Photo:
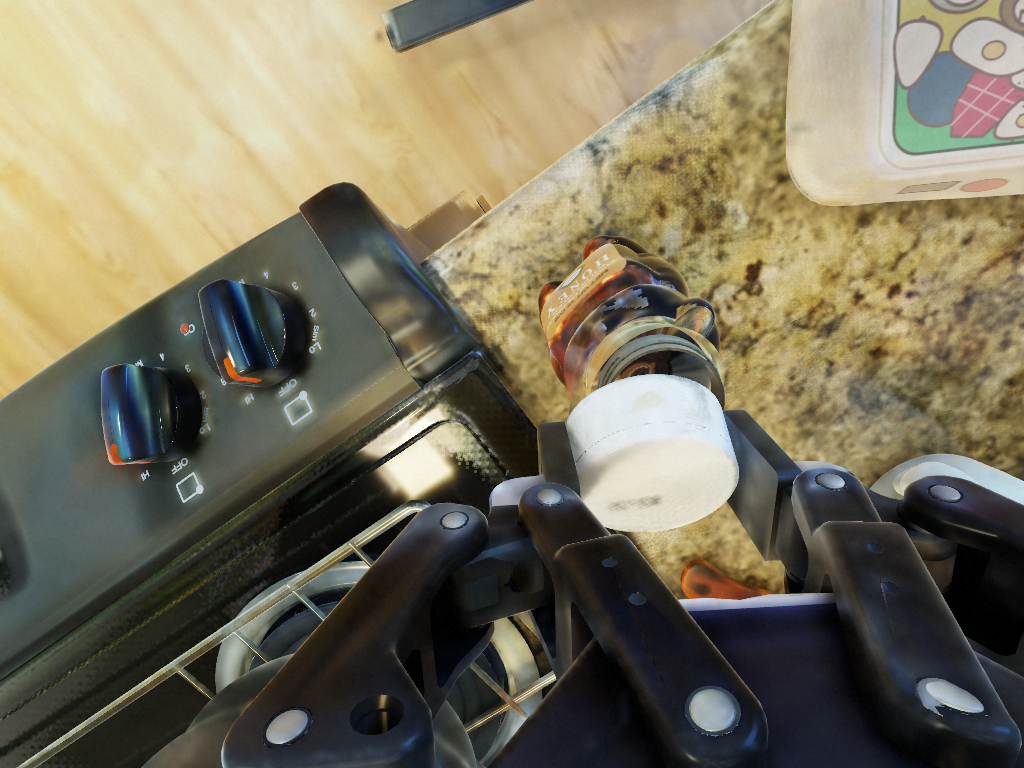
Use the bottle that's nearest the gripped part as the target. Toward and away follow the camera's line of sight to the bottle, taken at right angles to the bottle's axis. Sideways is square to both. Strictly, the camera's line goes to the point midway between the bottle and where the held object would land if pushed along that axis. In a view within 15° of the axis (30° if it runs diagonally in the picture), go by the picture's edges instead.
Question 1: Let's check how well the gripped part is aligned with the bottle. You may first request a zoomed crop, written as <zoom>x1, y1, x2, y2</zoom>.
<zoom>460, 310, 780, 630</zoom>
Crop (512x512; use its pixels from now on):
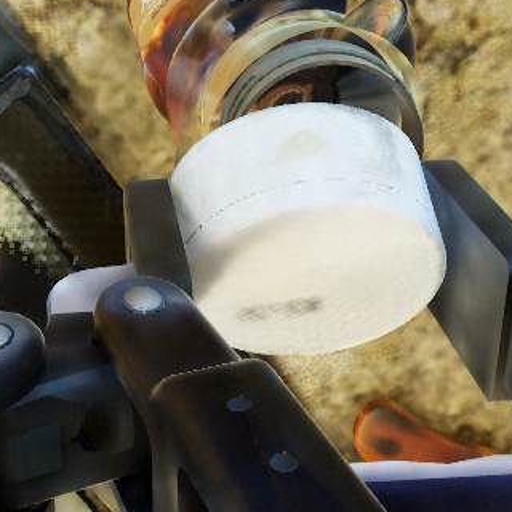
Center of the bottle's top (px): (326, 152)
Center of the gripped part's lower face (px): (291, 191)
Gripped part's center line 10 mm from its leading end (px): (302, 240)
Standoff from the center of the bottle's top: 10 mm
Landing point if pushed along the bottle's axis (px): (280, 167)
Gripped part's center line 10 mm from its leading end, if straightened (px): (303, 217)
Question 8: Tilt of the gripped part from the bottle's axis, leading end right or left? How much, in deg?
11° right
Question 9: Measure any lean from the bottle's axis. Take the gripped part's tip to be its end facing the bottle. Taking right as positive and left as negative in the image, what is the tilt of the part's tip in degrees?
11°
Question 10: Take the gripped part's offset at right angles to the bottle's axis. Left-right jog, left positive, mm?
-8 mm
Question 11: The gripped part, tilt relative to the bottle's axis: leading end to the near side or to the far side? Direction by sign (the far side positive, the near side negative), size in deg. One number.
-24
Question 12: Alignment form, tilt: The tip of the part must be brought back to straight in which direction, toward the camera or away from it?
The tip must be brought back 24° away from the camera.
